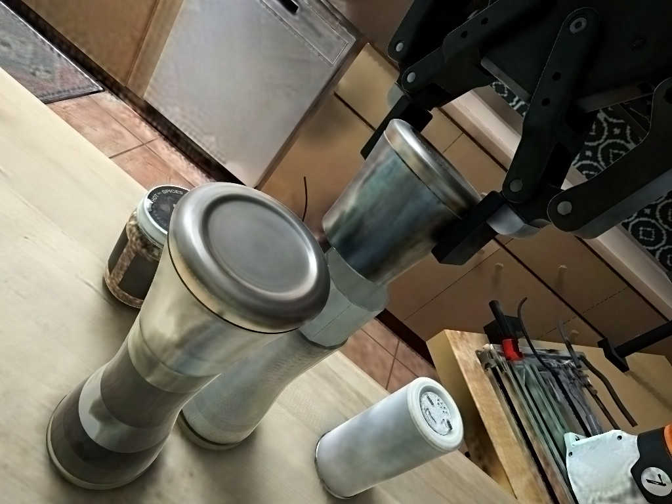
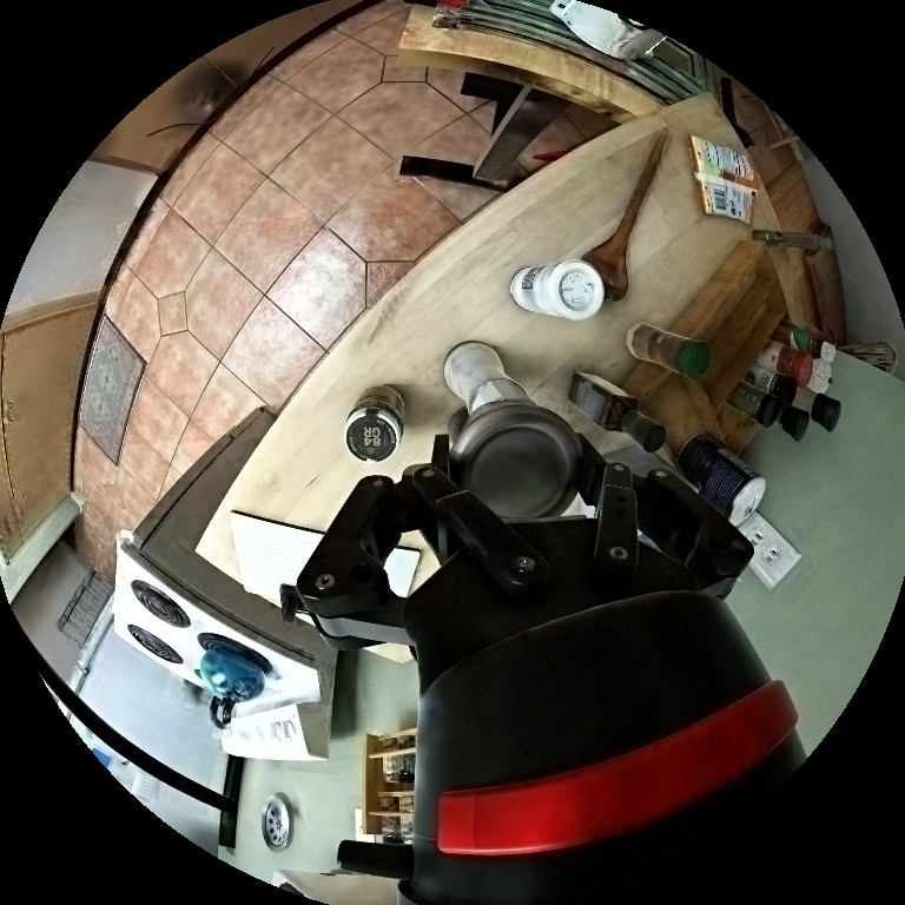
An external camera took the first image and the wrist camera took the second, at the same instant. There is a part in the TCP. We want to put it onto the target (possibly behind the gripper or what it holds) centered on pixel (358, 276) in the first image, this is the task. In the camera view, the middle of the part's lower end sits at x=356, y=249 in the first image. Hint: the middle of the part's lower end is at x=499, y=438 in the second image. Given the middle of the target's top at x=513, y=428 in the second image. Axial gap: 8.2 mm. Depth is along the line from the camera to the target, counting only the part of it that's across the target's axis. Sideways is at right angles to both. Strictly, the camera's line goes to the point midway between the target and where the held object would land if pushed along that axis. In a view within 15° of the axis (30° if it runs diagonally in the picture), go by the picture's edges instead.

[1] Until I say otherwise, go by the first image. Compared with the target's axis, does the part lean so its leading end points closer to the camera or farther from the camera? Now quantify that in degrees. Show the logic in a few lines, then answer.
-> Leading end at x=356, y=249
50 mm back along its center line: x=428, y=181
If it were straight, that would be at x=424, y=184
The difference has a component of 6.6 px farther from the camera
At about 0.7 px/mm, that's 6.6 / 0.7 = 9.4 mm
Its rear end leans asin(9.4 / 50) = 11° that way, so its leading end points closer to the camera
Answer: closer, 11 degrees

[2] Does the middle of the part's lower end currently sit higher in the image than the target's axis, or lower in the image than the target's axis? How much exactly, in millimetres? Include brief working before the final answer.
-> Leading end at x=356, y=249, target at x=358, y=276
Gap along the axis ≈ 8.2 mm
Pushed straight on, it lands at x=347, y=258
Its miss has a component of 20.9 px up in the image
Scale that way ≈ 1.9 px/mm
Offset = 20.9 / 1.9 = 11.0 mm
Answer: higher, 11.0 mm

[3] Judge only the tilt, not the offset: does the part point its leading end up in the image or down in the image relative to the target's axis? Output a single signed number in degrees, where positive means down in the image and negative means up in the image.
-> 0
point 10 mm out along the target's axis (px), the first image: x=370, y=265
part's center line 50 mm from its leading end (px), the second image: x=514, y=468
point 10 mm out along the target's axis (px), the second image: x=518, y=435
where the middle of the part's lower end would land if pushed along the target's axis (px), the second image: x=496, y=433

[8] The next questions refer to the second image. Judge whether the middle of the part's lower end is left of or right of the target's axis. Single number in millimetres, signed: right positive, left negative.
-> -11.2

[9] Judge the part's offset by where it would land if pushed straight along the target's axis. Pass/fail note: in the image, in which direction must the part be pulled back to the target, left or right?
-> Right

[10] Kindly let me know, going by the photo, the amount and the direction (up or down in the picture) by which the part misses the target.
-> Down, 2.7 mm
